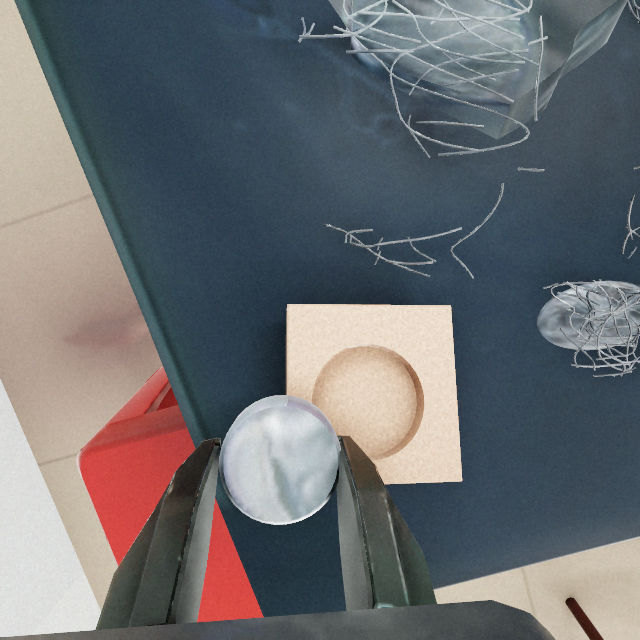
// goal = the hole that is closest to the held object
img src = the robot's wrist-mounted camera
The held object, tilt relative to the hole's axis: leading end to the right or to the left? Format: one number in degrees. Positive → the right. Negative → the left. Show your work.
Leading end at (281, 450)
10 mm back along its center line: (281, 460)
If it were straight, that would be at (281, 456)
The difference has a component of 0.4 px to the left
At about 3.31 px/mm, that's 0.4 / 3.31 = 0.1 mm
Its tail end leans asin(0.1 / 10) = 1° that way, so its leading end points to the right
Answer: 1
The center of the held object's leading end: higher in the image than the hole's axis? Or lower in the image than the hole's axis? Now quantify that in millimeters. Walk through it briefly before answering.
Leading end at (281, 450), hole at (368, 401)
Gap along the axis ≈ 3.9 mm
Pushed straight in, it lands at (281, 448)
Its miss has a component of 46.6 px toward the bottom of the picture
Scale that way ≈ 2.98 px/mm
Offset = 46.6 / 2.98 = 15.6 mm
Answer: 15.6 mm lower
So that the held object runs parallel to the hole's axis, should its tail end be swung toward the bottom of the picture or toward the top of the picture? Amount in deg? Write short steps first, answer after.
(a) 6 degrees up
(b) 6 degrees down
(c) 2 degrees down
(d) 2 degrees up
Leading end at (281, 450)
10 mm back along its center line: (281, 460)
If it were straight, that would be at (281, 456)
The difference has a component of 3.9 px toward the bottom of the picture
At about 3.44 px/mm, that's 3.9 / 3.44 = 1.1 mm
Its tail end leans asin(1.1 / 10) = 6° that way, so its leading end points toward the top of the picture
Answer: a
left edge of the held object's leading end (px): (225, 451)
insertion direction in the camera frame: [-0.10, 0.16, 0.98]
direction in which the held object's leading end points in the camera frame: [-0.09, 0.04, 1.00]
